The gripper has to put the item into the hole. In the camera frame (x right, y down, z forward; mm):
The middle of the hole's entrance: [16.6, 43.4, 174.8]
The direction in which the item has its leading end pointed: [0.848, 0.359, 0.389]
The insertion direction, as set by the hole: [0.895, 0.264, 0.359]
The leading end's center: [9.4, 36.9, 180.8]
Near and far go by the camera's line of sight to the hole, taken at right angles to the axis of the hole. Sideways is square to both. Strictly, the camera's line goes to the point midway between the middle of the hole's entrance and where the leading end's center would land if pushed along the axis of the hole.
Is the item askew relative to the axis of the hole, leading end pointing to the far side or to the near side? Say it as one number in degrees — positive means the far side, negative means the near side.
3.2
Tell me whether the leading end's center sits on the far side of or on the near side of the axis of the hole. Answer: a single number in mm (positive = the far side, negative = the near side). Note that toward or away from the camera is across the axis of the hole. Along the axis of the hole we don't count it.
7.7
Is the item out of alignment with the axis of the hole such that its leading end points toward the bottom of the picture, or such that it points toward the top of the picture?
Down
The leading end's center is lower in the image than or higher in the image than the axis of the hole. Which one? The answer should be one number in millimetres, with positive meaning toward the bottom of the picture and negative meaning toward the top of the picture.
-6.0
